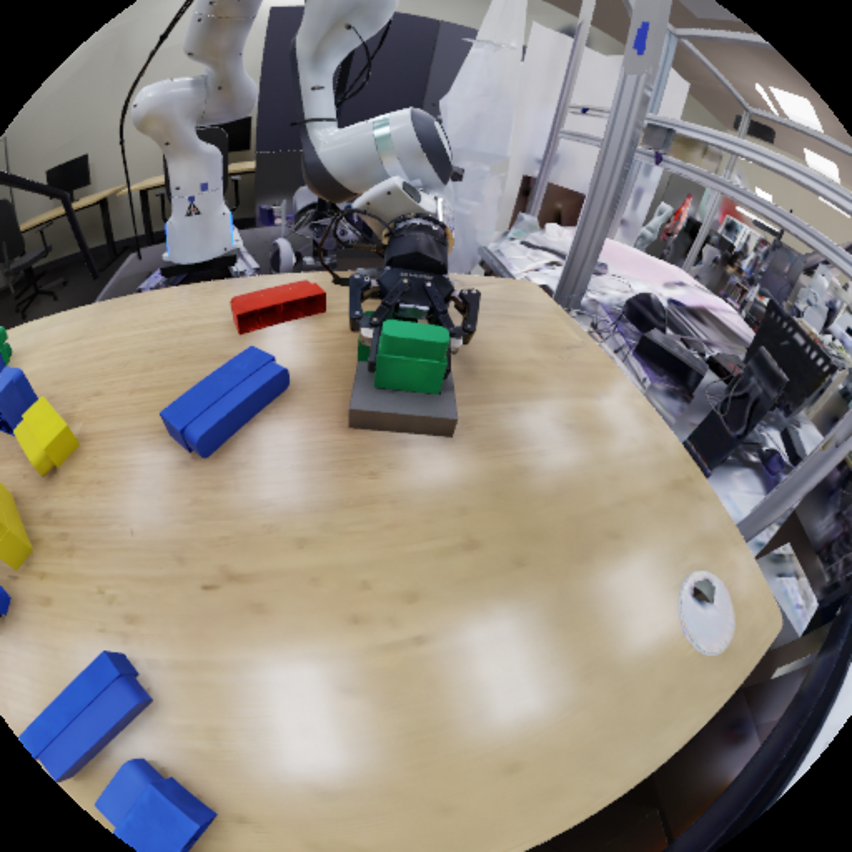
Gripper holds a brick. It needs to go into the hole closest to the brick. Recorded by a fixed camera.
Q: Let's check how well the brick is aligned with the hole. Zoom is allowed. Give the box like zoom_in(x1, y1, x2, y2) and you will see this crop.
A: zoom_in(320, 250, 490, 420)
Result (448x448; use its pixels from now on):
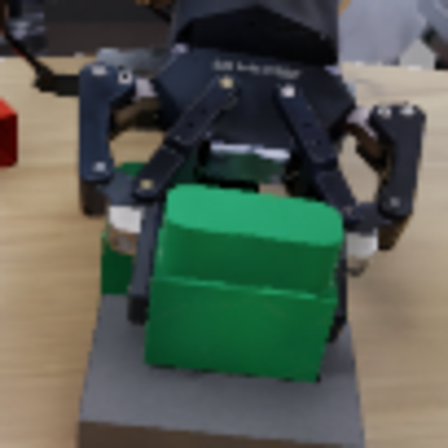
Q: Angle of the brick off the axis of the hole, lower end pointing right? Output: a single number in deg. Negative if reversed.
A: -1
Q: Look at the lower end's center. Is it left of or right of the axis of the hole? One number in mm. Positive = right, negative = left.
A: -1.2
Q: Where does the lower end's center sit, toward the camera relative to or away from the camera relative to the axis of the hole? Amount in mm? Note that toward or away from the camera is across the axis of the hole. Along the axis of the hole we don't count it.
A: Hard to tell from this view: somewhere between 8.0 mm toward and 4.0 mm away. I'd look again from closer, or from another side.
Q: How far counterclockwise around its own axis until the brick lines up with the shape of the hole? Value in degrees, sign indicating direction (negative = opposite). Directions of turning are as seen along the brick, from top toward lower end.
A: 0
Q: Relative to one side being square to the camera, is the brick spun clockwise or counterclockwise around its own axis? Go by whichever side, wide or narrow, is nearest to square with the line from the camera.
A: counterclockwise
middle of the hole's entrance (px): (233, 345)
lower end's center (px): (230, 345)
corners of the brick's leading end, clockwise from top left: (149, 311), (311, 329), (316, 383), (142, 364)
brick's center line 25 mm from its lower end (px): (240, 292)
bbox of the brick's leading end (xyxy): [142, 311, 316, 383]
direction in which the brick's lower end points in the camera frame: [-0.17, 0.68, 0.71]
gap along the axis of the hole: 3.2 mm
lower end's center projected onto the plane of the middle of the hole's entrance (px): (229, 352)
